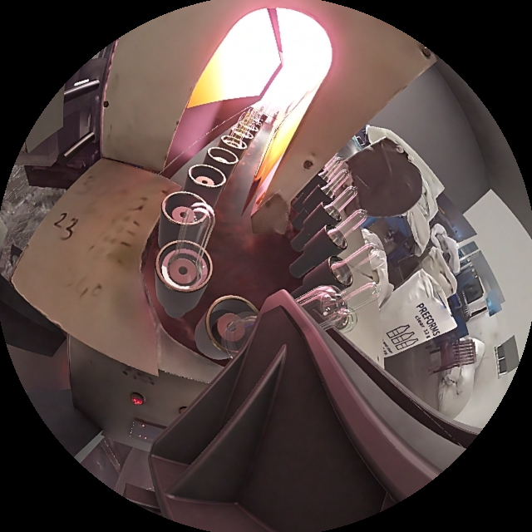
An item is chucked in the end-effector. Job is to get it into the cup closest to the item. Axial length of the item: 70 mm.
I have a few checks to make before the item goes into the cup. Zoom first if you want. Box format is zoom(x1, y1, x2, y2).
zoom(150, 260, 350, 460)
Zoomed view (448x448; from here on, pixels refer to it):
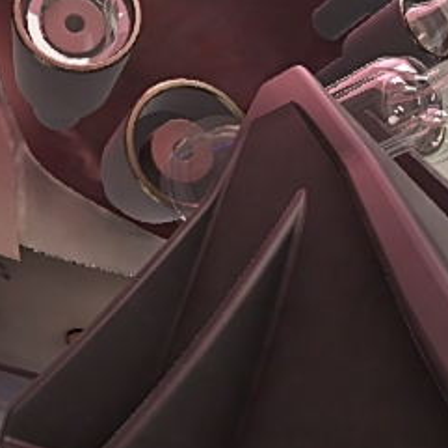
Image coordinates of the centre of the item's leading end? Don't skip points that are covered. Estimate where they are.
(204, 188)
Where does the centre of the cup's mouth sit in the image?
(193, 143)
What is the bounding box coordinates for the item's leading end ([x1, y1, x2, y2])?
[159, 143, 244, 235]
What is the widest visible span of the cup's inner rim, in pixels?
122 px
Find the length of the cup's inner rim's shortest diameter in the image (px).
108 px
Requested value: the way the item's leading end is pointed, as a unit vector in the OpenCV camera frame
[-0.59, 0.51, 0.62]
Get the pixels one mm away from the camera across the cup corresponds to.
3.3
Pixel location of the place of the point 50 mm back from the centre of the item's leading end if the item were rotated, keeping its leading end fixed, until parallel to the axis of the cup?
(318, 141)
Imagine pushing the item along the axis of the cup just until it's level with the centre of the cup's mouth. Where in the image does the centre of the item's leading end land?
(198, 190)
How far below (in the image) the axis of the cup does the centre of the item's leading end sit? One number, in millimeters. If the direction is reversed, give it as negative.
+12.0
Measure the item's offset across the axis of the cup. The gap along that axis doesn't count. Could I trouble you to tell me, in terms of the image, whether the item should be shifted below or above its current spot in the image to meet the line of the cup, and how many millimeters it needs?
Above, 12.0 mm
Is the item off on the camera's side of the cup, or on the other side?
the camera's side
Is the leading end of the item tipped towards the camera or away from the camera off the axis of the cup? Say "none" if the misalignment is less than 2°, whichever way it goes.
towards
